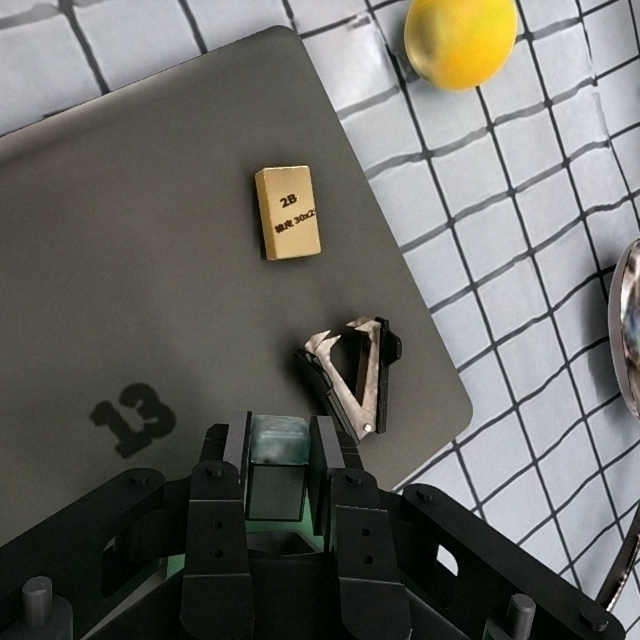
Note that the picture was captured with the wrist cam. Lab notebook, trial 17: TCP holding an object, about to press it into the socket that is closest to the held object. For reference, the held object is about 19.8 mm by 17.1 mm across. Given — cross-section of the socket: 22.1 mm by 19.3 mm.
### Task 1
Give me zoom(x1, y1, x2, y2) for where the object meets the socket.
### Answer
zoom(130, 370, 370, 610)
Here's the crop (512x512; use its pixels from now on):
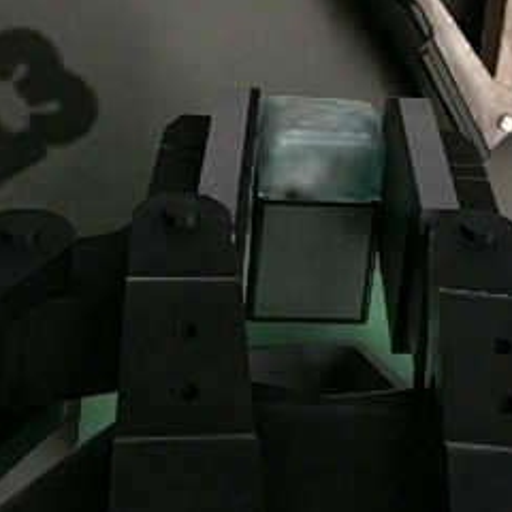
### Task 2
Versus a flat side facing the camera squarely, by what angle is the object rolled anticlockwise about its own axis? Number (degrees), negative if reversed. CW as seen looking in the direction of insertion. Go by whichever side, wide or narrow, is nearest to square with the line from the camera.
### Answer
7
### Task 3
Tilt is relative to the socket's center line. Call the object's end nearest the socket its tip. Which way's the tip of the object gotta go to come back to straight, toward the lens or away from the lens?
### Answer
Toward
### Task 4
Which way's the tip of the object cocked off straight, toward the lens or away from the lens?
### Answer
Away
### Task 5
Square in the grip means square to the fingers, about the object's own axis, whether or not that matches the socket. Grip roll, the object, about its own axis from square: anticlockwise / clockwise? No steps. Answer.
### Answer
Anticlockwise
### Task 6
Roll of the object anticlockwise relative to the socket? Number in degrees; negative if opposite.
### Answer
-15
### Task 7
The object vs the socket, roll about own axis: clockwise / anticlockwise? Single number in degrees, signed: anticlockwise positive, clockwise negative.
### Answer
-15
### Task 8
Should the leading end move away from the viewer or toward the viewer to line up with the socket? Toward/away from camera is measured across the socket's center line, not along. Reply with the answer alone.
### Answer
Toward
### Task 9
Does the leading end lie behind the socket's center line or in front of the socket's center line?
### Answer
Behind
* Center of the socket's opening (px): [309, 370]
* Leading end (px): [303, 296]
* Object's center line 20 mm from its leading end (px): [315, 185]
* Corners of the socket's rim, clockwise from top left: [225, 352], [351, 343], [397, 389], [261, 401]
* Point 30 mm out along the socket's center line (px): [326, 181]
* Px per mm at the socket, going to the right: 6.3
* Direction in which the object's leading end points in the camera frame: [-0.12, 0.97, 0.23]
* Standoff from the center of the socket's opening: 9 mm
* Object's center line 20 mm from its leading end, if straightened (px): [314, 174]
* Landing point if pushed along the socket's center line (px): [297, 354]
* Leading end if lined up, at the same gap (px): [315, 310]
